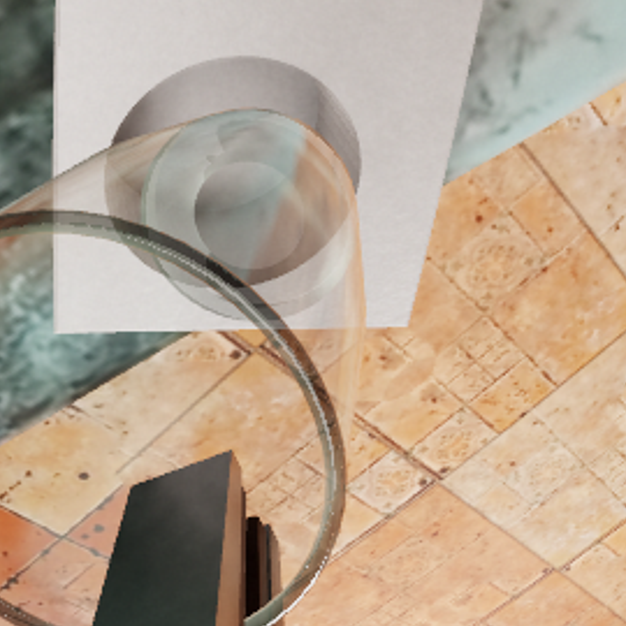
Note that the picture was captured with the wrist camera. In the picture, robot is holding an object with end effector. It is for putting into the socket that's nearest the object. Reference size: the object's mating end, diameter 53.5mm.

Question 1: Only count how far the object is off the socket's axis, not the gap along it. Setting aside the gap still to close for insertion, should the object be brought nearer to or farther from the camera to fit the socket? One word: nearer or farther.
nearer
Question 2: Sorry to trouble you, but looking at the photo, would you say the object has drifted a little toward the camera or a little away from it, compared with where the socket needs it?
away
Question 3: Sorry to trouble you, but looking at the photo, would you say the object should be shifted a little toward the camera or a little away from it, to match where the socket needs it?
toward
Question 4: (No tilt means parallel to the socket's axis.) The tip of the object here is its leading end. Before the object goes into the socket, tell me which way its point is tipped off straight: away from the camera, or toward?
Away
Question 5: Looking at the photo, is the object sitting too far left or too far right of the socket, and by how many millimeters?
Too far right, 1.4 mm
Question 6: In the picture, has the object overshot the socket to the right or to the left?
It has overshot to the right.
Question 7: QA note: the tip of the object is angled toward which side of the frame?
Right
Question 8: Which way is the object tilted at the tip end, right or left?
Right
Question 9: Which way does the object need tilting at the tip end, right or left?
Left
